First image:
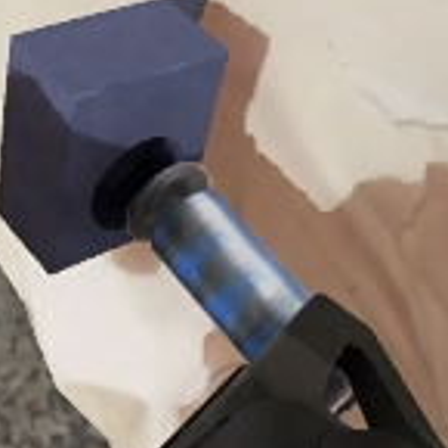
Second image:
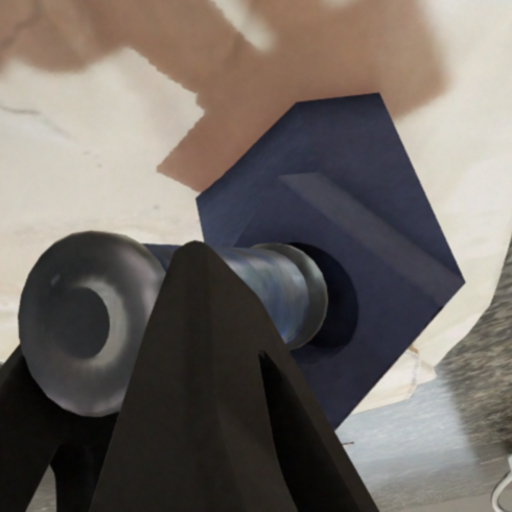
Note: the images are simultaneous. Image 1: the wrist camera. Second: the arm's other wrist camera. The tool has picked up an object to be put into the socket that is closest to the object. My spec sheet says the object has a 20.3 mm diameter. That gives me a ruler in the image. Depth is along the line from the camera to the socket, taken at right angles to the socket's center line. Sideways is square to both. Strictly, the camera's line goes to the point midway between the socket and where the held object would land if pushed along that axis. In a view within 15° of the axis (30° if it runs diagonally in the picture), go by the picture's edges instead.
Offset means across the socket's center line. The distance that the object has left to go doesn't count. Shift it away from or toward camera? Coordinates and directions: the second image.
Toward

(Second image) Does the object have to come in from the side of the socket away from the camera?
Yes

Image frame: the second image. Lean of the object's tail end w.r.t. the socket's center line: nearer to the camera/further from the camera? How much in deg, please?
7° nearer

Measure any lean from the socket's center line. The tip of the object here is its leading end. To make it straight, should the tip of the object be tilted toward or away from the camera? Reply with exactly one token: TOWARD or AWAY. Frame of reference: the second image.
TOWARD

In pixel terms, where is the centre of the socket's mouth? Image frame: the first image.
[137, 184]

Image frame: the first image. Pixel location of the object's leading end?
[162, 195]

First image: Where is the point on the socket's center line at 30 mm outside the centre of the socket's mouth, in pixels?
[227, 275]

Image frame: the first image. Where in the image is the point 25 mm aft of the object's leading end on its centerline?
[237, 281]

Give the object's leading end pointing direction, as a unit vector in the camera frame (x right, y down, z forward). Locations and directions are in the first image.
[-0.66, -0.72, 0.23]

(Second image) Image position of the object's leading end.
[277, 296]

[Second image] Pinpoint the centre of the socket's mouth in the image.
[297, 303]

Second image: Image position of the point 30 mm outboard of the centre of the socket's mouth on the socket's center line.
[221, 344]

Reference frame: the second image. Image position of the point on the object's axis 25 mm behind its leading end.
[218, 304]

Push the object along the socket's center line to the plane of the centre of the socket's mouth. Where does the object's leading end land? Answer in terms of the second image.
[287, 291]

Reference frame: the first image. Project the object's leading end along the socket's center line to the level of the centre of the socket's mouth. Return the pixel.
[148, 181]
